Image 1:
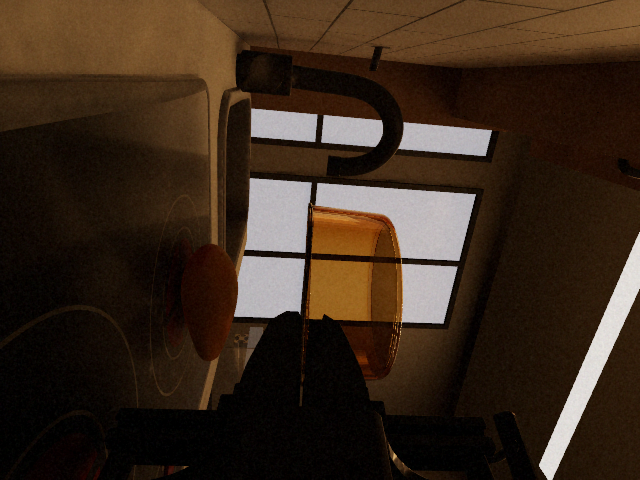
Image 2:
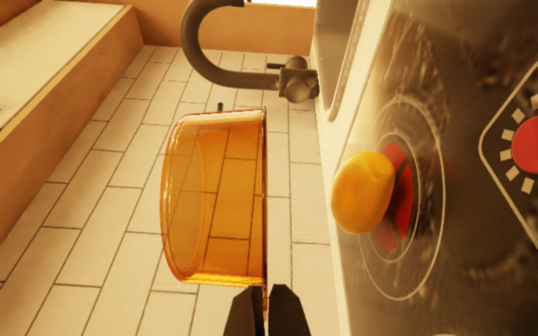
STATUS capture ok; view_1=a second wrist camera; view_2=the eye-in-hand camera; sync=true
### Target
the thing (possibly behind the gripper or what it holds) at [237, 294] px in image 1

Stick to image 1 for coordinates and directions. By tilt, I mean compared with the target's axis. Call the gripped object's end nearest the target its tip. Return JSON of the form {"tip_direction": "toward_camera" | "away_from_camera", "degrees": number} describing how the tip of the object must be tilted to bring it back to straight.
{"tip_direction": "toward_camera", "degrees": 4}

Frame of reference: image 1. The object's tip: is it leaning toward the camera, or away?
away

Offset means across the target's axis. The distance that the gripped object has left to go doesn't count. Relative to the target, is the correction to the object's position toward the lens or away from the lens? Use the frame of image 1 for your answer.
Away from the lens

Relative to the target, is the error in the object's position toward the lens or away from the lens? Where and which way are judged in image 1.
Toward the lens

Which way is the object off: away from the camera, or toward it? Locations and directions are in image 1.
toward

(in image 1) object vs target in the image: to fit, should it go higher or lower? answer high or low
low

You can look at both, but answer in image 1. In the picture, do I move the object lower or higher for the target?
Move it lower in the picture.
